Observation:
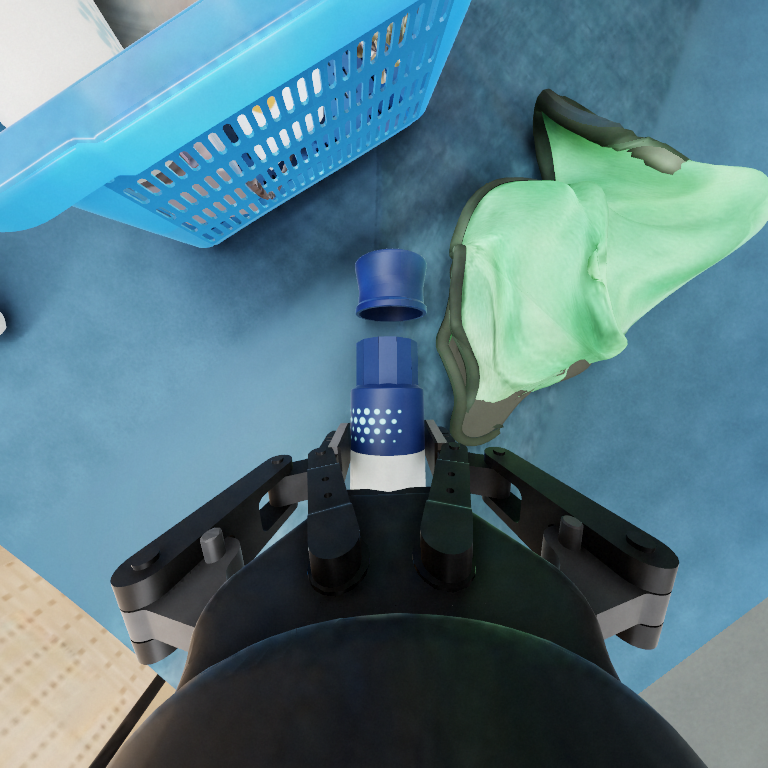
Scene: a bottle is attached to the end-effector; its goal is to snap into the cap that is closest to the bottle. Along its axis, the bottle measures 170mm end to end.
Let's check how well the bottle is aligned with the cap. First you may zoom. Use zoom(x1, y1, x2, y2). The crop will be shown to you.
zoom(220, 280, 510, 570)
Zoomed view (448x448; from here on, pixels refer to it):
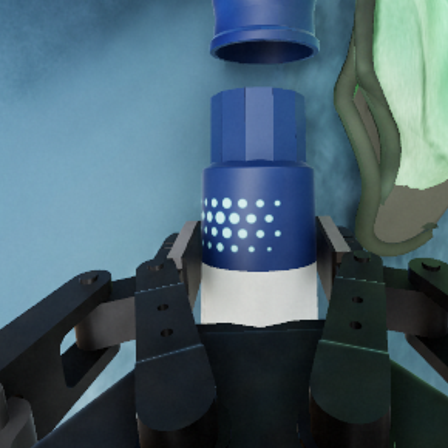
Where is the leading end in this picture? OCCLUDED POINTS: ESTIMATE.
x=257, y=99
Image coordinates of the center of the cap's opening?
x=264, y=53
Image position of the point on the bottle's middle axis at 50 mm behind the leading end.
x=258, y=213
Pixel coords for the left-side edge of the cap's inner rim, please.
x=215, y=54
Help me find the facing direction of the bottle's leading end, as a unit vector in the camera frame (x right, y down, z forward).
[-0.01, -1.00, 0.07]
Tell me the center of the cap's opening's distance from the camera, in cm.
16.0 cm
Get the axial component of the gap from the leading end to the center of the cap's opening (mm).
20.0 mm
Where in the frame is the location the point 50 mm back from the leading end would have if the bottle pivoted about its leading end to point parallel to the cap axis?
x=258, y=210
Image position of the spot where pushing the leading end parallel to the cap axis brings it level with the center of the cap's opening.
x=257, y=53
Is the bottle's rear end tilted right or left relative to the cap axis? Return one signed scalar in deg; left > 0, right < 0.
0
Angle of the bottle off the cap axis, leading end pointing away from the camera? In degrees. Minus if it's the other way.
8
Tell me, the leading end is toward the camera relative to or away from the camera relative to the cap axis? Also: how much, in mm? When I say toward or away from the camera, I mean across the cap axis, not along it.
Hard to tell from this view: probably between 11.0 mm toward and 2.0 mm away. I'd look again from closer, or from another side.
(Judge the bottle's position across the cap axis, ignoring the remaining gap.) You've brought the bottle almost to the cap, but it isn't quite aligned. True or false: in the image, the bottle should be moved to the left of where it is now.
False
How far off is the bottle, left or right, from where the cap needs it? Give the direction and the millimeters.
3.0 mm left
